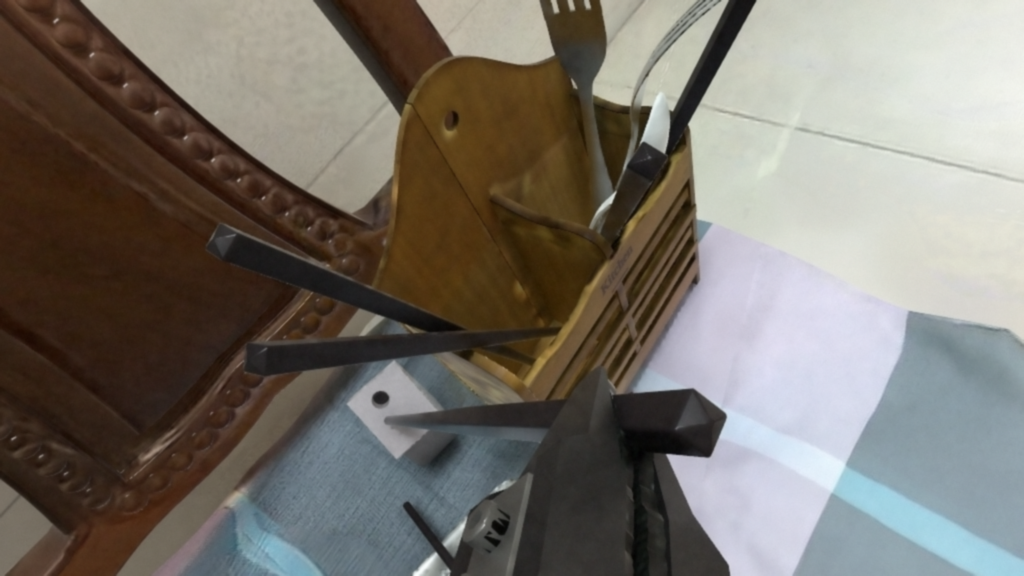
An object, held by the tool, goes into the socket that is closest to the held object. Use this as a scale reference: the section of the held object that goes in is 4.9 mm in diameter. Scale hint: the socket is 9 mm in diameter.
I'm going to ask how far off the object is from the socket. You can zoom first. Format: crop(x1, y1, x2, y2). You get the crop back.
crop(340, 380, 440, 480)
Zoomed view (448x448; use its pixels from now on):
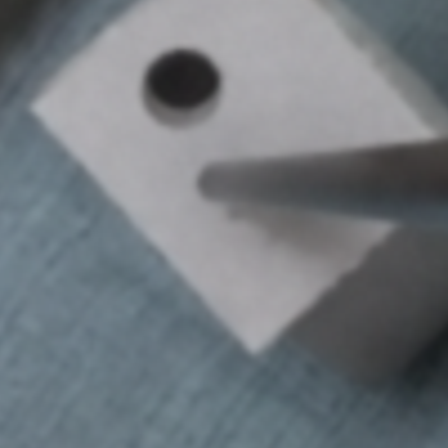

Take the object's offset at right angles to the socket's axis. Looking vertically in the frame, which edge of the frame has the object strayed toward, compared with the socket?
The bottom edge

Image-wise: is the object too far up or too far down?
Too far down

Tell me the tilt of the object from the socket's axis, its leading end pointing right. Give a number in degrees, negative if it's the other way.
-9.6

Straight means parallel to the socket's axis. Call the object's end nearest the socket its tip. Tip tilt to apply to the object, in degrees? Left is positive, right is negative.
-9.6°

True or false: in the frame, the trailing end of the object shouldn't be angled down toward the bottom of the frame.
False

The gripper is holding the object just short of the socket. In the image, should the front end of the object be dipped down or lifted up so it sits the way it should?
up

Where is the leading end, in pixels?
(215, 181)

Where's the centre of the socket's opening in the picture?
(181, 89)

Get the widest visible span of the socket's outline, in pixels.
83

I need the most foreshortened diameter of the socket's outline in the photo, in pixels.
78

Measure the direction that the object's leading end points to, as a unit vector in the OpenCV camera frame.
[-0.37, 0.21, 0.91]

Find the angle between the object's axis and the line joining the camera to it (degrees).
9.7

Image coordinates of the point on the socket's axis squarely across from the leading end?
(181, 92)

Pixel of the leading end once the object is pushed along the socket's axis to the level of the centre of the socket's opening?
(215, 177)

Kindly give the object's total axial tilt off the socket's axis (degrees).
11.9

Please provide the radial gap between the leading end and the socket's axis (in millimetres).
11
